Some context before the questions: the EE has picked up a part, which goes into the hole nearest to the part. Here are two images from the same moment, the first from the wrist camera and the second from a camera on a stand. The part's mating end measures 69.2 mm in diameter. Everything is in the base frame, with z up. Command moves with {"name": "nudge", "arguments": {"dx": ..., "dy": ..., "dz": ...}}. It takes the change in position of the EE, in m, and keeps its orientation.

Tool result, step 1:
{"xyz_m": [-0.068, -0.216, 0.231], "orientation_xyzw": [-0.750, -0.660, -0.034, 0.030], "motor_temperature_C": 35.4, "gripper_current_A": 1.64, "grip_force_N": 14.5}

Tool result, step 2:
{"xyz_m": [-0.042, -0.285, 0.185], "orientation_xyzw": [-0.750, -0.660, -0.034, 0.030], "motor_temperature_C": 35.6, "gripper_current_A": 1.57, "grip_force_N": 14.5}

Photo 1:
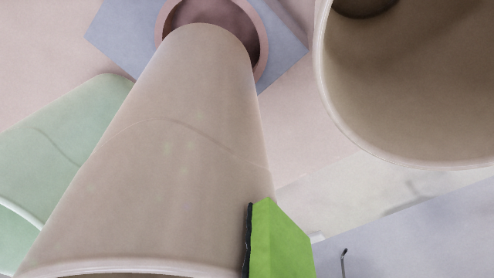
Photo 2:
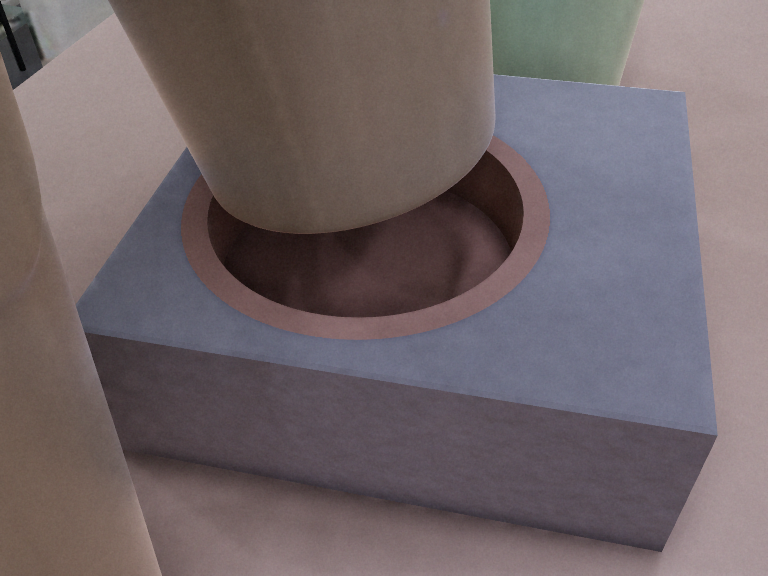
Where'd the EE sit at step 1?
[-0.068, -0.216, 0.231]
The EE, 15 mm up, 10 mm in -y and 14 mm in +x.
{"name": "nudge", "arguments": {"dx": 0.014, "dy": -0.010, "dz": 0.015}}
